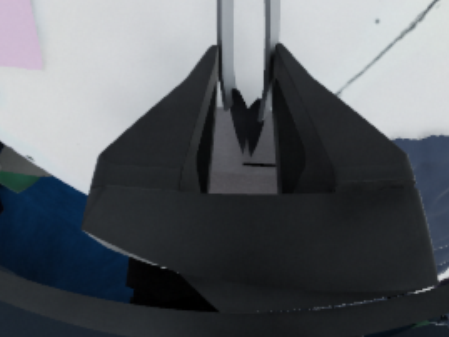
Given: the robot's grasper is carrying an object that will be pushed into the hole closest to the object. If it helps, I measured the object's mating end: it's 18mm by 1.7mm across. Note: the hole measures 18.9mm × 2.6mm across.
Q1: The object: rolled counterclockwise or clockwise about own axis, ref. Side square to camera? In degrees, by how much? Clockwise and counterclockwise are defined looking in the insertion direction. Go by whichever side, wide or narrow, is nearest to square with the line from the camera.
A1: clockwise, 31°
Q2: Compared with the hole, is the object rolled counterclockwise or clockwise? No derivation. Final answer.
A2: clockwise
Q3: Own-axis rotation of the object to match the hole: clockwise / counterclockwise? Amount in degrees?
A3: counterclockwise, 27°
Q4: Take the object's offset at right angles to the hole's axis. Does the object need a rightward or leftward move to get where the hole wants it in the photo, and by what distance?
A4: Rightward, 7 mm
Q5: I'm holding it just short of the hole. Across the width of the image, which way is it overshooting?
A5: To the left.
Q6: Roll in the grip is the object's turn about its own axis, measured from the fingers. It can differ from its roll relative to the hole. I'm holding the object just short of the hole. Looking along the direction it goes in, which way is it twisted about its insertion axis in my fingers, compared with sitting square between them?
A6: Clockwise
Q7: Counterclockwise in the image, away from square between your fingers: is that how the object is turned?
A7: No
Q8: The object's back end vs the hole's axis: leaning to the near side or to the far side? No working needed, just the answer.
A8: near side
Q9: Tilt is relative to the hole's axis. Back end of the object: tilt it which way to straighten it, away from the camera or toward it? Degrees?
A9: Away from the camera, 3°
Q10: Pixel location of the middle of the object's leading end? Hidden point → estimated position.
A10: [246, 156]
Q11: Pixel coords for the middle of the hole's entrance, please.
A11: [260, 165]
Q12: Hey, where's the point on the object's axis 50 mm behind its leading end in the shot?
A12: [248, 75]
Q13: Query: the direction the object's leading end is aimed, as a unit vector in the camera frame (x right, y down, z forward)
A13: [0.00, 0.80, 0.59]
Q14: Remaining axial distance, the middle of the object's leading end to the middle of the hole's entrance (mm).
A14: 6 mm
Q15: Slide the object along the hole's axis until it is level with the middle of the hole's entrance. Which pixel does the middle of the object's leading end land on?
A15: [246, 164]
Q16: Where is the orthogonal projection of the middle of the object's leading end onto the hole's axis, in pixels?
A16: [260, 157]
